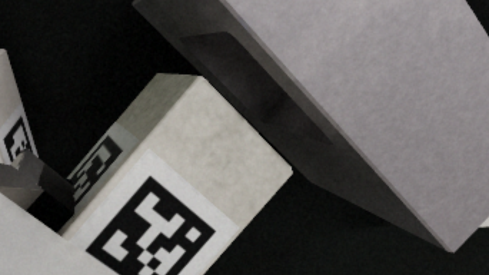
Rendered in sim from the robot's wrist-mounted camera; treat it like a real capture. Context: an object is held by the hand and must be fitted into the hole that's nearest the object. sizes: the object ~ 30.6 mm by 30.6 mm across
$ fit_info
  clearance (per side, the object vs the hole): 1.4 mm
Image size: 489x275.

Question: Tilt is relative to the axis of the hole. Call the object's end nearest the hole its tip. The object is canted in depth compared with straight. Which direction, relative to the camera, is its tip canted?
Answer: Away from the camera

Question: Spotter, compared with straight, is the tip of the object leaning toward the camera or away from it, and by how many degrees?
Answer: Away from the camera, 3°

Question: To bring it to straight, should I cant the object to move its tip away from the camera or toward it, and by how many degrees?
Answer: Tip toward the camera, 3°
